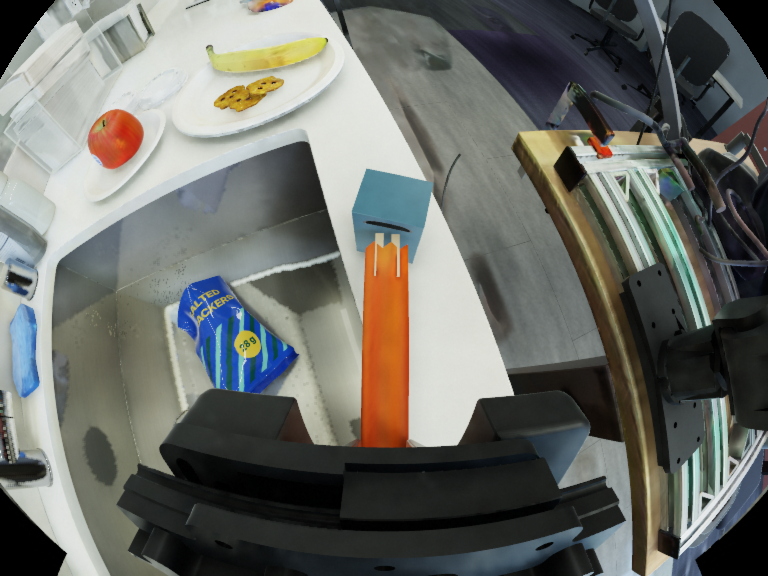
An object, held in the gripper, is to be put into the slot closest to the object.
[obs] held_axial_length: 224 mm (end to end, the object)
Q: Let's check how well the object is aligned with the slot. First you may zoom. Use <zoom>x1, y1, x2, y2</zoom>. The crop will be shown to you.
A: <zoom>270, 210, 500, 440</zoom>
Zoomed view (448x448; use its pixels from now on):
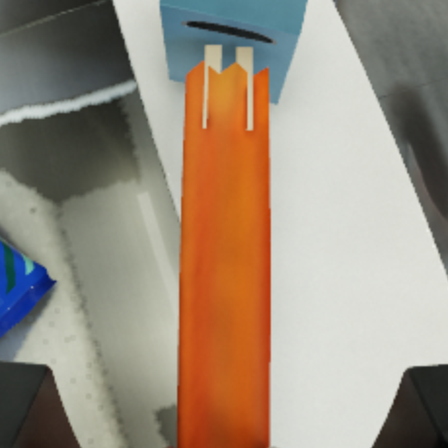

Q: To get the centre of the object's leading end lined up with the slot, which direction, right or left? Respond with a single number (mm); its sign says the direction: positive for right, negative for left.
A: -1.4

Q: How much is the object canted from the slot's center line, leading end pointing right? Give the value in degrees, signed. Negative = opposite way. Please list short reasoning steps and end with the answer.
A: Leading end at (228, 47)
50 mm back along its center line: (226, 203)
If it were straight, that would be at (189, 199)
The difference has a component of 37.2 px right
At about 3.47 px/mm, that's 37.2 / 3.47 = 10.7 mm
Its tail end leans asin(10.7 / 50) = 12° that way, so its leading end points left
Answer: -12

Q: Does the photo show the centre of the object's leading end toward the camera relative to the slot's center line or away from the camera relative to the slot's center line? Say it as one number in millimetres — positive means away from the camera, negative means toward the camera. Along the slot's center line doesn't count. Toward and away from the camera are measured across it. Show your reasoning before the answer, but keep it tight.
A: Leading end at (228, 47), slot at (228, 30)
Gap along the axis ≈ 1.5 mm
Pushed straight in, it lands at (229, 43)
Its miss has a component of 12.8 px away from the camera
Scale that way ≈ 1.49 px/mm
Offset = 12.8 / 1.49 = 8.6 mm
Answer: 8.6

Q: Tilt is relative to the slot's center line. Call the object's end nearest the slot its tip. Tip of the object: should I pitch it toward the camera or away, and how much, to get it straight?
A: Toward, 2°

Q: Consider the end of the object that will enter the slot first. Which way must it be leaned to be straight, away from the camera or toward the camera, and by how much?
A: Toward the camera, 2°
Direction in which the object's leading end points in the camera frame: [0.02, -0.95, 0.30]
